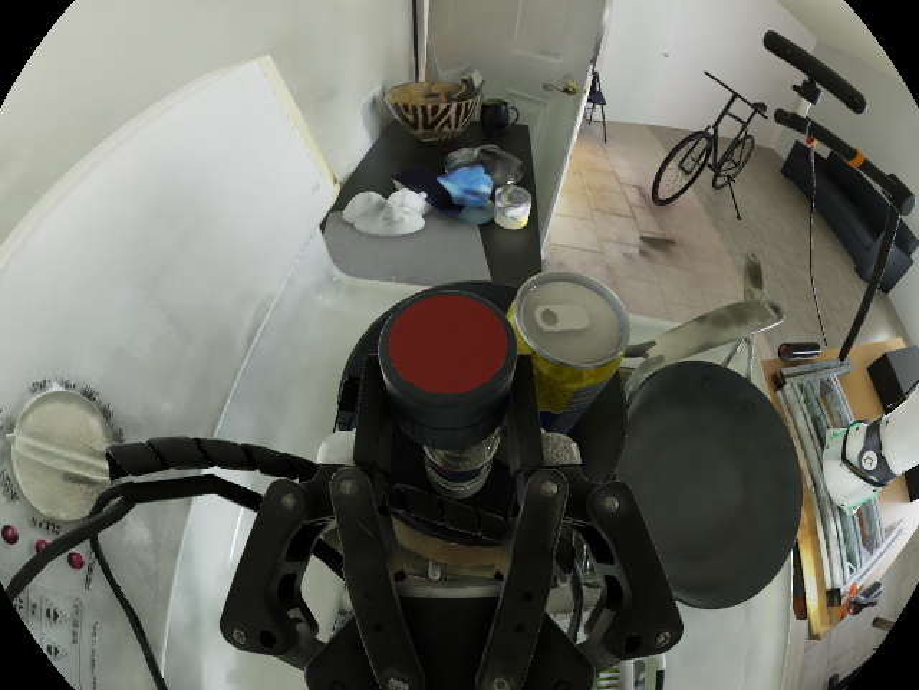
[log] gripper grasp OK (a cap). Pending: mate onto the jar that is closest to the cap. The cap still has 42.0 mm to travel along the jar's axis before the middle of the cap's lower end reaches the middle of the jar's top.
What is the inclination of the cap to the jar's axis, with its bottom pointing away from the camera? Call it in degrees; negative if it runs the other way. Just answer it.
0
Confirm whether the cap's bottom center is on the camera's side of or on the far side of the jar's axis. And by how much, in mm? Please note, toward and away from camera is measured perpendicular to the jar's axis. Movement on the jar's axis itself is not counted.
Camera's side, 4.9 mm
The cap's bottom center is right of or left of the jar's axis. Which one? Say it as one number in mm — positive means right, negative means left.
-5.3
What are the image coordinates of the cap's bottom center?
x=449, y=393
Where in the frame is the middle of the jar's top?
x=461, y=422
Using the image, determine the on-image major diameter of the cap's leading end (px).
120 px
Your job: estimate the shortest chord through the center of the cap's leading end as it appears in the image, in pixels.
107 px
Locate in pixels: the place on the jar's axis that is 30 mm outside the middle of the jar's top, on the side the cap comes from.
x=462, y=395
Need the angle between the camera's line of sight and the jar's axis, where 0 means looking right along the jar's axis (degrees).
21°
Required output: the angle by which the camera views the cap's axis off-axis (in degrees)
26°
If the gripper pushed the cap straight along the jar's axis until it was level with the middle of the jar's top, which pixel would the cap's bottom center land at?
x=449, y=432
